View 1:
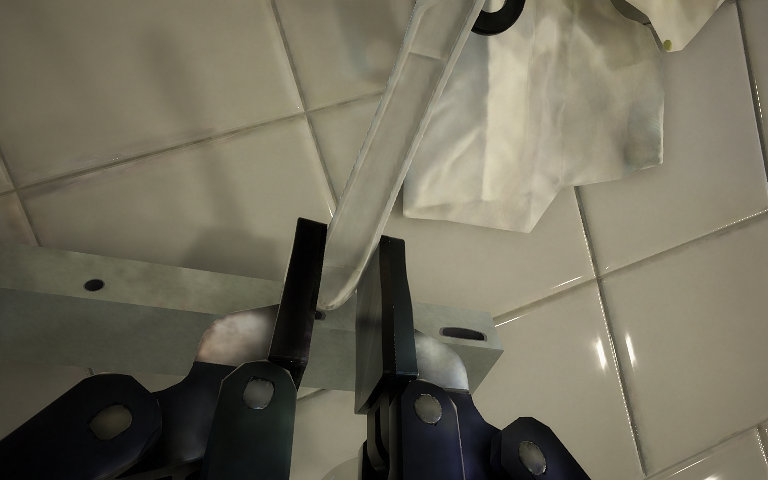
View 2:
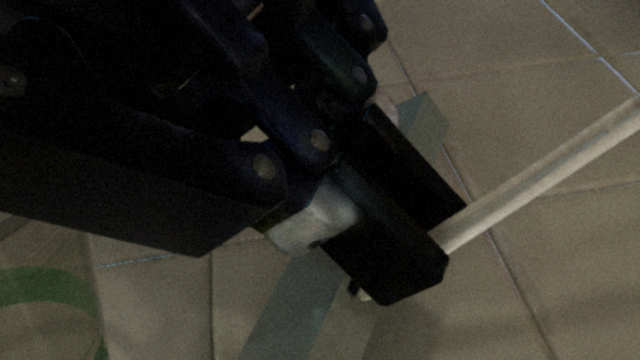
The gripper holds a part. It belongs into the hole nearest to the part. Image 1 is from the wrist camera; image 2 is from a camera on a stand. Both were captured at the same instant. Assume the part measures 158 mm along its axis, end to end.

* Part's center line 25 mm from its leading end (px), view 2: [419, 254]
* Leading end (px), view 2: [359, 294]
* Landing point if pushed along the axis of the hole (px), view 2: [352, 296]
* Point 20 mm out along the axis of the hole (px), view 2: [416, 256]
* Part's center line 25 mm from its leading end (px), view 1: [344, 261]
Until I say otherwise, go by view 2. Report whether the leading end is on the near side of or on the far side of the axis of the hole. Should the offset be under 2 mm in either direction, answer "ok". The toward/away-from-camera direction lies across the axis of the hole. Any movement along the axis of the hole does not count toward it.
Near side
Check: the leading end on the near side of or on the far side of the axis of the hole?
Near side
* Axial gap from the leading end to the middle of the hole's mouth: 3 mm
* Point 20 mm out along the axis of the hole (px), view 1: [308, 262]
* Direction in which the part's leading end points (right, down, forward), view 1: [-0.29, 0.59, 0.76]
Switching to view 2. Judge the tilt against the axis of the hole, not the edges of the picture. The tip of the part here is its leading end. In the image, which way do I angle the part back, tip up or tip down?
Tip up
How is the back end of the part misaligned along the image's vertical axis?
Tilted up
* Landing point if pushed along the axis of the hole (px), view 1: [323, 313]
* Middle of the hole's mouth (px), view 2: [359, 274]
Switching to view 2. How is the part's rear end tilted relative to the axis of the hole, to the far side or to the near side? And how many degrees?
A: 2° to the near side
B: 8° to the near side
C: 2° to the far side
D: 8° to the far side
B
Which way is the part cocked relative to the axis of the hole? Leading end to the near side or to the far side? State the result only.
Far side
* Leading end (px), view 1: [325, 307]
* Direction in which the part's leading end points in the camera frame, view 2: [-0.55, 0.50, 0.67]
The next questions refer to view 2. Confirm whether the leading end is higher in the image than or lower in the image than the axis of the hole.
Lower
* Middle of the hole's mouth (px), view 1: [296, 311]
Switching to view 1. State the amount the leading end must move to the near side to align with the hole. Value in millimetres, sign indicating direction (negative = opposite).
+2
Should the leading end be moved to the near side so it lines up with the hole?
Yes
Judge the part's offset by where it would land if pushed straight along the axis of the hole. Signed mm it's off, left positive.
-8 mm
